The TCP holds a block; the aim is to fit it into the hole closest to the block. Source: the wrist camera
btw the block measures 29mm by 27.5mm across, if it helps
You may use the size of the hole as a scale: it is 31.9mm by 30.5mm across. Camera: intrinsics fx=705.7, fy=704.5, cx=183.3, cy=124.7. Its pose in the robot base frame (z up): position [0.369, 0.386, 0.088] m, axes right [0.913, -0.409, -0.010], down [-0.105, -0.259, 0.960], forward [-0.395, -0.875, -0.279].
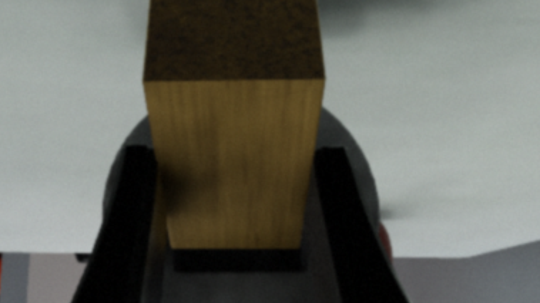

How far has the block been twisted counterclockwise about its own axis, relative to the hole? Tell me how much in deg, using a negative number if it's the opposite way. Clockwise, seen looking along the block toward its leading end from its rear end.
-0.5

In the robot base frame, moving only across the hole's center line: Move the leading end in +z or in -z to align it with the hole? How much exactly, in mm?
+z, 1.9 mm

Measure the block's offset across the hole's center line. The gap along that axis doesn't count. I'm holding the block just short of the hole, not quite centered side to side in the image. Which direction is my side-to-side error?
Leftward.

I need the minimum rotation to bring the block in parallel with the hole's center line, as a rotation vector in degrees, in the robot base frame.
[19, -7, 0]

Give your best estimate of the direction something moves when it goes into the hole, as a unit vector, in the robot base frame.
[-0.34, -0.94, 0.00]

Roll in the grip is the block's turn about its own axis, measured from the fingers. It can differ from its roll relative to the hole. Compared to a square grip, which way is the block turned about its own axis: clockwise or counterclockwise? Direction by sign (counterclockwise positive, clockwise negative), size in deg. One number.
-1.0

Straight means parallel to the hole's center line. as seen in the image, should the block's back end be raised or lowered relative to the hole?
it should be lowered.

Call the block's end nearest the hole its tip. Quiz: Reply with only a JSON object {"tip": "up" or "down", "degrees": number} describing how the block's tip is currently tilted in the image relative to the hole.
{"tip": "down", "degrees": 20.2}

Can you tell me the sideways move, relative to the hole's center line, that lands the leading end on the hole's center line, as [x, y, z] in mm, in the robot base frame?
[1.0, -0.4, 1.9]

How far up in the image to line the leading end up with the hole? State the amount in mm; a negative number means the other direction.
-1.9

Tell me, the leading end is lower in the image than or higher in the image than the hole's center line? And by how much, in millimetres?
Higher, 1.9 mm

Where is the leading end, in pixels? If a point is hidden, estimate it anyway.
[234, 195]

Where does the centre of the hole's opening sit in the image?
[239, 208]

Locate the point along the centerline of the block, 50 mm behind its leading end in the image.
[232, 51]

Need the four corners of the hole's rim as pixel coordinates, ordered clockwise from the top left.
[174, 149], [302, 147], [307, 272], [173, 272]

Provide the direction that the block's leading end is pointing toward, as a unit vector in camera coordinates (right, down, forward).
[0.06, 0.59, 0.80]

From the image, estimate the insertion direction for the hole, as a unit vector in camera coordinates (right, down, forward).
[0.07, 0.28, 0.96]

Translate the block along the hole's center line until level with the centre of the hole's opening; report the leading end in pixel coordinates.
[234, 201]

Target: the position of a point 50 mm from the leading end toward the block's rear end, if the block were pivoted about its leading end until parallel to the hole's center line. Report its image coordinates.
[233, 140]
